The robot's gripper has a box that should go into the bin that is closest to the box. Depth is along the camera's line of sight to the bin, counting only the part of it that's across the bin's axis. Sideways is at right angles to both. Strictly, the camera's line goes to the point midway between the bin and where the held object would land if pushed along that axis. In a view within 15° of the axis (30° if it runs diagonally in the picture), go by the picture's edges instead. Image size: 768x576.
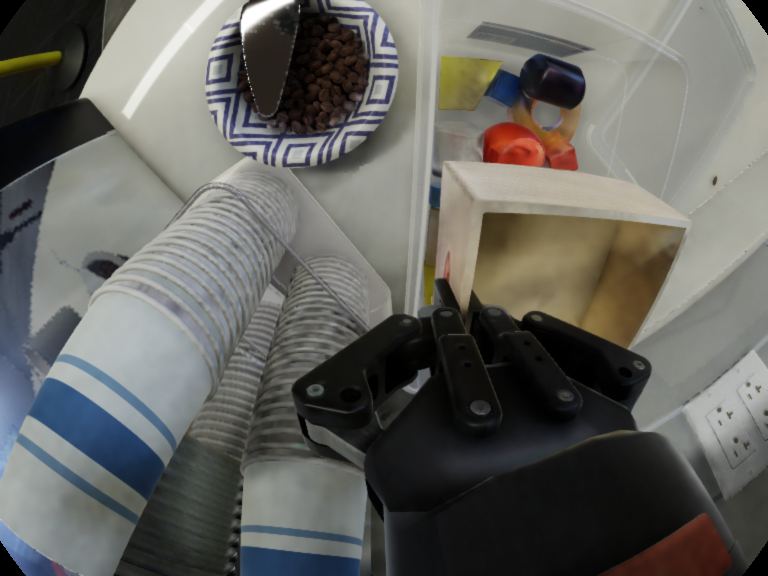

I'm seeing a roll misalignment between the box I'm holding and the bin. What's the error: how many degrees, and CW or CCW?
2° CCW
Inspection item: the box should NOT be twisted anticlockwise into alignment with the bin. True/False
True
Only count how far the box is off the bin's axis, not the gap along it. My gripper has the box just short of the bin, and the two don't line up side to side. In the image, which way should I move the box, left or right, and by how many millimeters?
Right, 17 mm
